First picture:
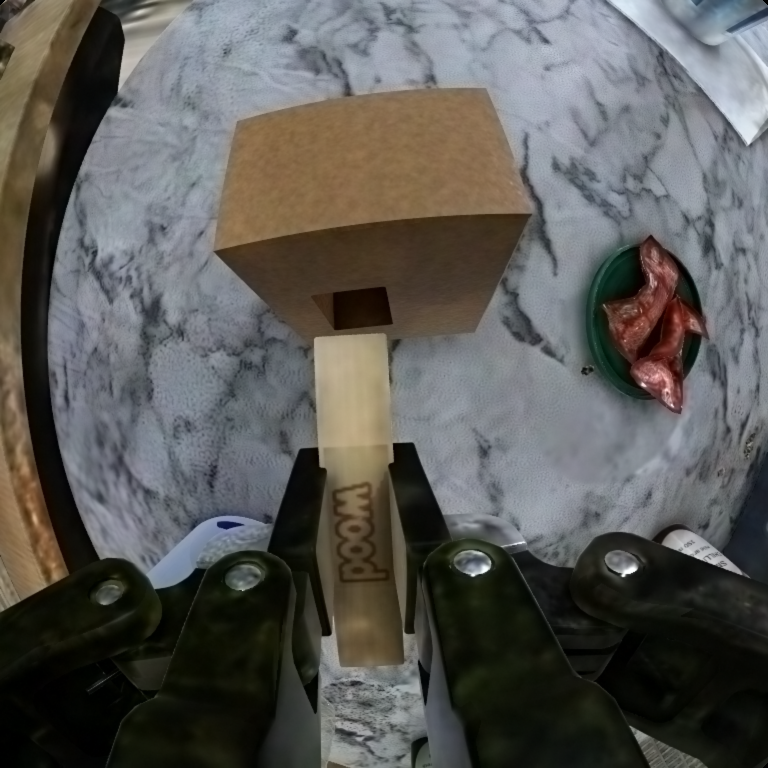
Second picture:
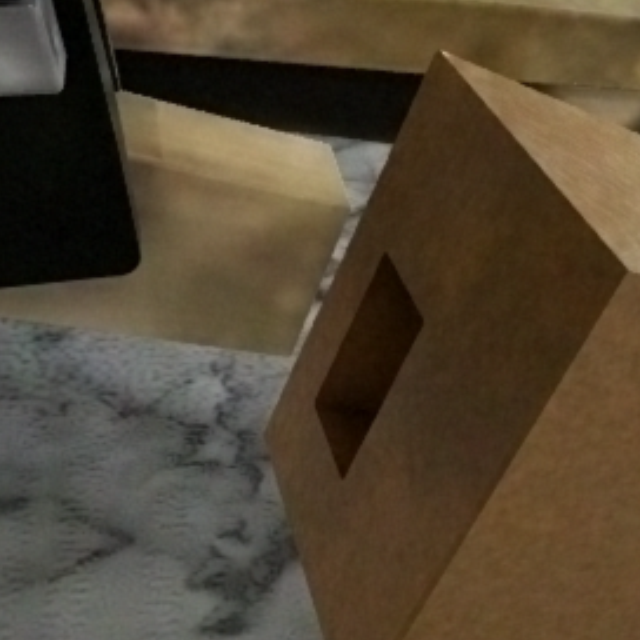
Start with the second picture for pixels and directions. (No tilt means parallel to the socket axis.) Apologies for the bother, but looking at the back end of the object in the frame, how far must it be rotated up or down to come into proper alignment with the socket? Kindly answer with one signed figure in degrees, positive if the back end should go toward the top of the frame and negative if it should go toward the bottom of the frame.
+3°

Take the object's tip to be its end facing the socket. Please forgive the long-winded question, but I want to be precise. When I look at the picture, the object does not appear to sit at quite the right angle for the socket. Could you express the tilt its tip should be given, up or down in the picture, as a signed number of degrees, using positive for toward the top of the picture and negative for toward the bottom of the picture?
-3°

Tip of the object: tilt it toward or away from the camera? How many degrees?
Away, 3°

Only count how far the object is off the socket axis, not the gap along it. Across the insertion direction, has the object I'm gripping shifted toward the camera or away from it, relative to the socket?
It has shifted toward the camera.

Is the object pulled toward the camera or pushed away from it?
pulled

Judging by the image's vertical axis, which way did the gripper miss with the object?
Up
